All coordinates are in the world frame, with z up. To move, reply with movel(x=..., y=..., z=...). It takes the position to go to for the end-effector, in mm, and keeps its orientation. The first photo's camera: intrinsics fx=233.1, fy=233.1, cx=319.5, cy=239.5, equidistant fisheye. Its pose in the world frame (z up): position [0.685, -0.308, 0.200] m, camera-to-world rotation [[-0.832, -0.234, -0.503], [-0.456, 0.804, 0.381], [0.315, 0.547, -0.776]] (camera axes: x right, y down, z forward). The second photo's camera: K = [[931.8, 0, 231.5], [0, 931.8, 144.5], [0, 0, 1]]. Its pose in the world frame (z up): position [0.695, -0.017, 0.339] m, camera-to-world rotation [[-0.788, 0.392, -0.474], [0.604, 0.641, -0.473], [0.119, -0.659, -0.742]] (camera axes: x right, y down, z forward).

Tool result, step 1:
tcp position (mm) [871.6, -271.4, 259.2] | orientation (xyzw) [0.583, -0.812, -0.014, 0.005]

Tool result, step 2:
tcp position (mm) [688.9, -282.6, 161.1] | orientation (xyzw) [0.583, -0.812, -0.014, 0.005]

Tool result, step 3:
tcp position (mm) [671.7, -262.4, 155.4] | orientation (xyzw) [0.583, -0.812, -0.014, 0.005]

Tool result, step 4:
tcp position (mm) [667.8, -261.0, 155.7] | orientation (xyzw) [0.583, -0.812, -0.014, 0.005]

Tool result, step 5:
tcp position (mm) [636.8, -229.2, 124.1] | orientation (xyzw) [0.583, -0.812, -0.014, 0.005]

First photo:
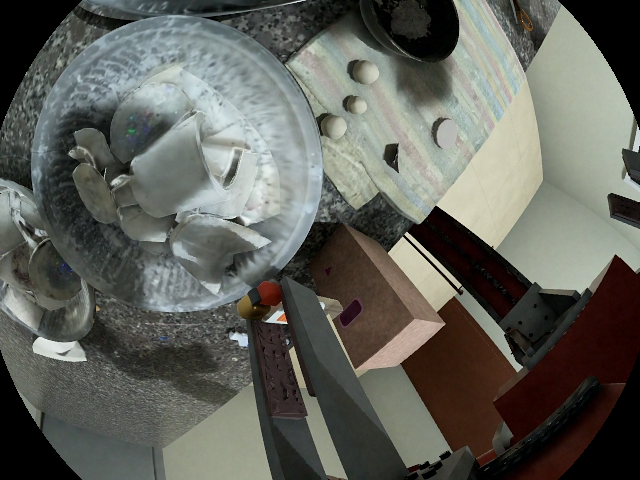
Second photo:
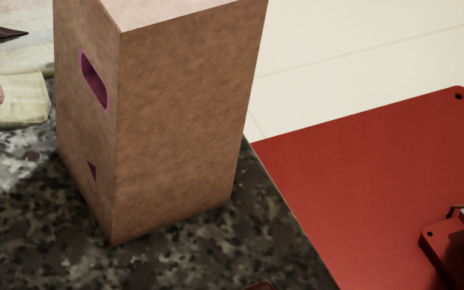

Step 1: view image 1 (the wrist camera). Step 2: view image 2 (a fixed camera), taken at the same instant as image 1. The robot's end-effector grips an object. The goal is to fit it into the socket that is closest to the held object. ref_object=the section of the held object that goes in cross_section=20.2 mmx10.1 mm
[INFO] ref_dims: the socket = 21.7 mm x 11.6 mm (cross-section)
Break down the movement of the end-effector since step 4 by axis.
[-31.0, 31.8, -31.6]

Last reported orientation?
[0.583, -0.812, -0.014, 0.005]

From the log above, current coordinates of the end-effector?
[636.8, -229.2, 124.1]
